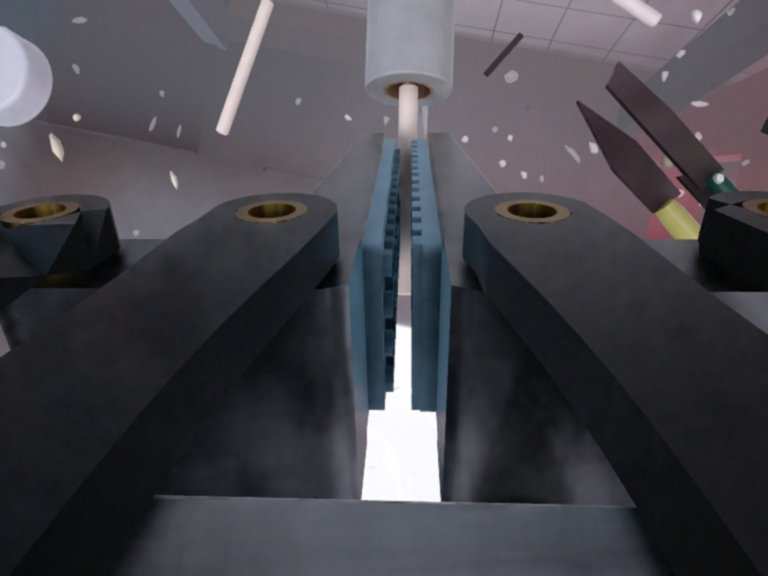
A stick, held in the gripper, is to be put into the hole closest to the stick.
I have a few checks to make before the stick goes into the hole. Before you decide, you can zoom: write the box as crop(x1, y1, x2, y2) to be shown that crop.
crop(310, 10, 500, 200)
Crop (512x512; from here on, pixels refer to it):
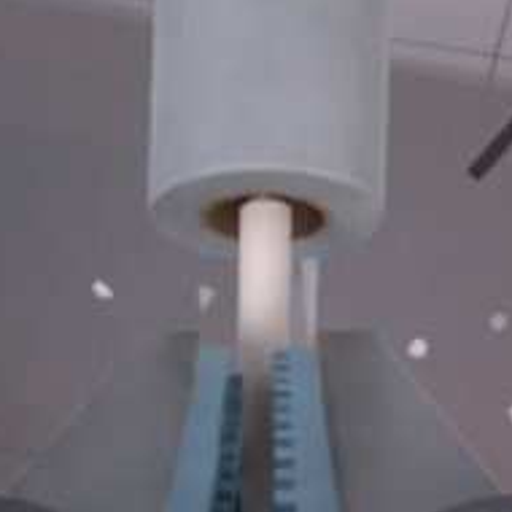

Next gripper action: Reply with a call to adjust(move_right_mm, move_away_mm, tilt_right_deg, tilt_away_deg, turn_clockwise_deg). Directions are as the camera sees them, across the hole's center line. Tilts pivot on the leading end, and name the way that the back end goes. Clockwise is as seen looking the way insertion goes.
adjust(0.0, 3.5, -1, -2, 0)
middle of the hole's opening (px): [265, 219]
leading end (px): [265, 204]

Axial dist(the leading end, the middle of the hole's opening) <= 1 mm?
yes
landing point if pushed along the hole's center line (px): [266, 202]
